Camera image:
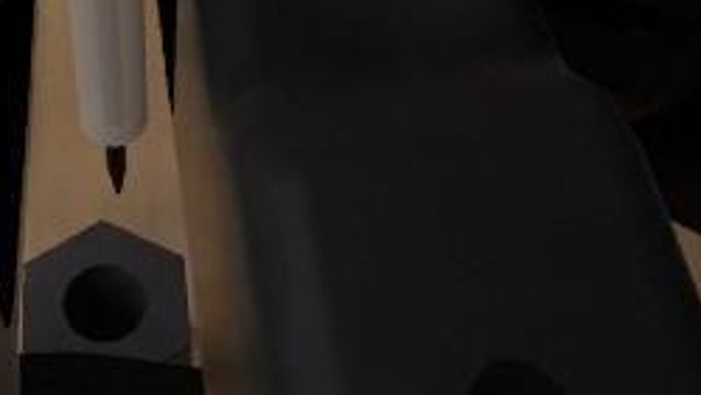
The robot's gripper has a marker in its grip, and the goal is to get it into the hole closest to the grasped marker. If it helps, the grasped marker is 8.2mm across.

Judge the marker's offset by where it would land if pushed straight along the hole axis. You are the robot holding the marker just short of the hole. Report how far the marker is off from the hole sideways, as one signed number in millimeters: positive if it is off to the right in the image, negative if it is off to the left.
+4 mm
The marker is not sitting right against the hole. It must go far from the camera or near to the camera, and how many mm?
Far from the camera, by 2 mm.
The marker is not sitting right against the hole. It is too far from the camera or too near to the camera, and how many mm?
Too near to the camera, by 2 mm.
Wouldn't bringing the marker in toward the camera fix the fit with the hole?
No
